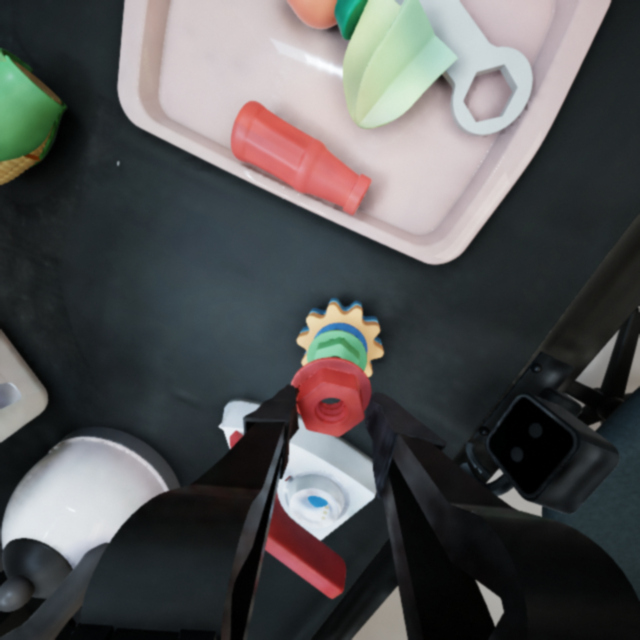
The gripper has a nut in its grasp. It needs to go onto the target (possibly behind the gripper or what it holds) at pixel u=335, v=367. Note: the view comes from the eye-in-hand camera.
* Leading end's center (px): [330, 391]
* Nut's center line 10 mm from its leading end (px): [331, 406]
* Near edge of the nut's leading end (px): [337, 356]
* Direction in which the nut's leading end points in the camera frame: [0.01, -0.40, 0.92]
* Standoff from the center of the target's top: 3.2 cm
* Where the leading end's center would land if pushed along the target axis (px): [335, 360]
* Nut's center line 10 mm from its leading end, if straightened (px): [328, 404]
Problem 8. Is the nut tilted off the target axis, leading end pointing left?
Yes
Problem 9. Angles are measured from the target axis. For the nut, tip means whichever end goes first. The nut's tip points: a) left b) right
a
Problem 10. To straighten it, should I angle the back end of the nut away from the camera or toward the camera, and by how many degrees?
Toward the camera, 7 degrees
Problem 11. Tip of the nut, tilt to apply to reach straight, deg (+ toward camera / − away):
-7°
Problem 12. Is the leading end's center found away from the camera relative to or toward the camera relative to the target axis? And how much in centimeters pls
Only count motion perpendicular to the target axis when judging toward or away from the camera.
Toward, 0.4 cm
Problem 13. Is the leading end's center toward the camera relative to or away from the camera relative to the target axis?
Toward
